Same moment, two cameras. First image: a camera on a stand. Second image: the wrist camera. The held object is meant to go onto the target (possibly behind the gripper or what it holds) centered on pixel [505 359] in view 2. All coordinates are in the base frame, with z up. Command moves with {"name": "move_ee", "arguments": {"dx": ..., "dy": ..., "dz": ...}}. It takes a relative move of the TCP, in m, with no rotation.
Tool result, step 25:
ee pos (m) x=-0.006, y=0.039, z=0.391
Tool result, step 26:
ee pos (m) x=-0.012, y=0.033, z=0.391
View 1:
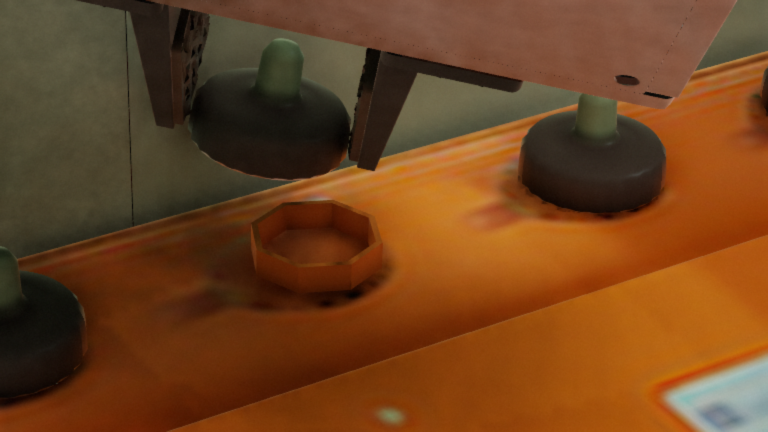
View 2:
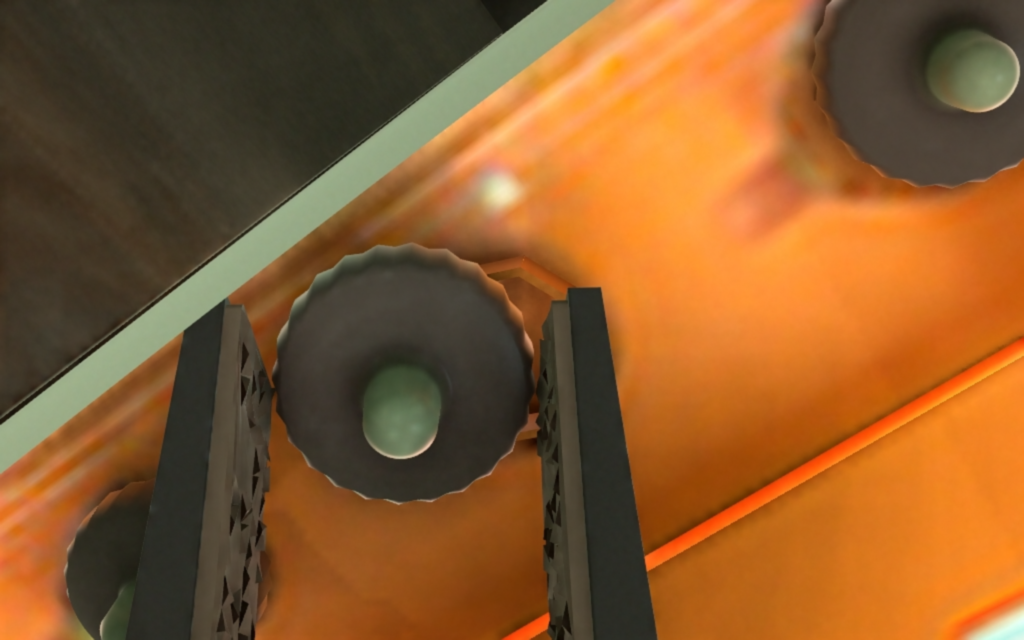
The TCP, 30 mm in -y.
{"name": "move_ee", "arguments": {"dx": 0.000, "dy": -0.030, "dz": 0.000}}
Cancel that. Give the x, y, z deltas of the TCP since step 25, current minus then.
x=-0.006, y=-0.006, z=0.000
